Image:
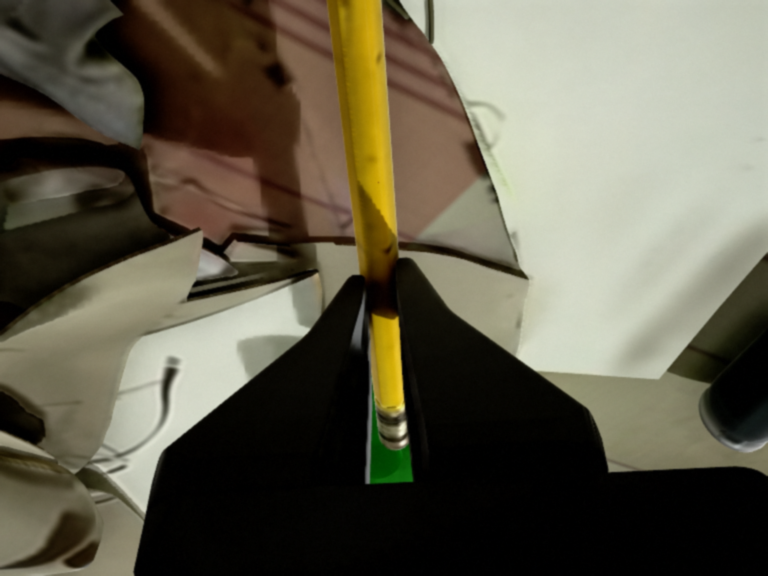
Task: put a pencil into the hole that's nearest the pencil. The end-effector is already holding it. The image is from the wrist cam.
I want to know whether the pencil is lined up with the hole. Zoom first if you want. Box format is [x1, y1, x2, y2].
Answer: [330, 360, 480, 510]
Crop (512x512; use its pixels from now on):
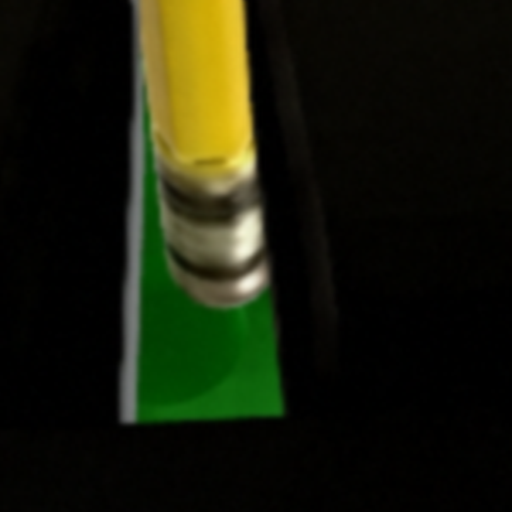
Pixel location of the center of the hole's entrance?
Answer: (162, 328)
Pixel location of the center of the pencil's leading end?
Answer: (222, 264)
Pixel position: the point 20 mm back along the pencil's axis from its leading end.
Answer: (207, 108)
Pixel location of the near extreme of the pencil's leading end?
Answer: (228, 312)
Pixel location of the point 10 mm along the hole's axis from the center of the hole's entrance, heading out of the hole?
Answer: (153, 260)
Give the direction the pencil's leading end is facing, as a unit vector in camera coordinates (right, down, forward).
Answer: [0.06, 0.65, 0.76]
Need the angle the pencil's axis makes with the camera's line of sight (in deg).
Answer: 31
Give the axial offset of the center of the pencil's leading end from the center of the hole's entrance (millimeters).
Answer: 9.1
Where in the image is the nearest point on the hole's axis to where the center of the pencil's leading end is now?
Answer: (154, 266)
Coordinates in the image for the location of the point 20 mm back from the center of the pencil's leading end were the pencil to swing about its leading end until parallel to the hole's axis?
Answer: (207, 112)
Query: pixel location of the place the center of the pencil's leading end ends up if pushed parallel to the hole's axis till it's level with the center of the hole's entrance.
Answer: (229, 327)
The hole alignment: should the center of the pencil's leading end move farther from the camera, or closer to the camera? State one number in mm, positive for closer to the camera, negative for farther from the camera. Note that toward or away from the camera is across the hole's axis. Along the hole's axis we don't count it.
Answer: -0.5
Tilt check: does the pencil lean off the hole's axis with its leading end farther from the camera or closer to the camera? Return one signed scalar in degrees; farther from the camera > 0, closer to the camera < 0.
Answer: -1
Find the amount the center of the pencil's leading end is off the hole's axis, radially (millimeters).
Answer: 4.9
